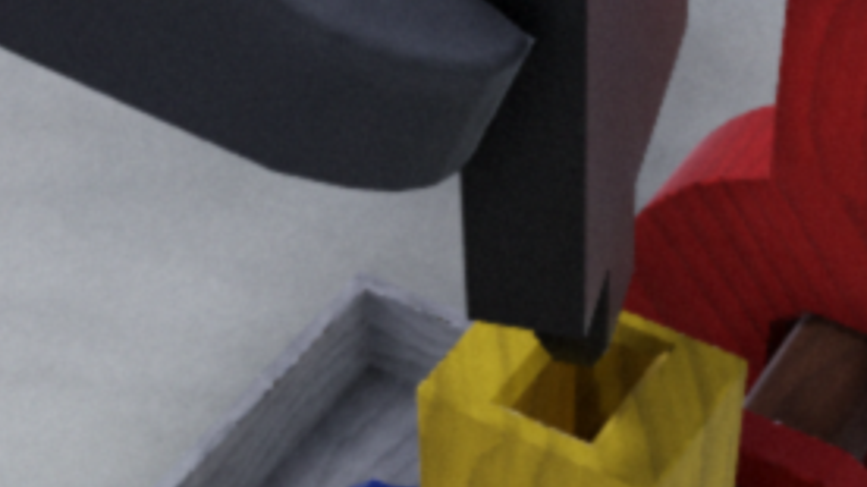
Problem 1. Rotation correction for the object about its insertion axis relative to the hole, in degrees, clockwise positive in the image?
+16

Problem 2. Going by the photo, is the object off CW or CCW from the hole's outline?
It's off 16° CCW.

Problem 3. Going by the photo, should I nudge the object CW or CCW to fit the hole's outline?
Nudge it 16° CW.
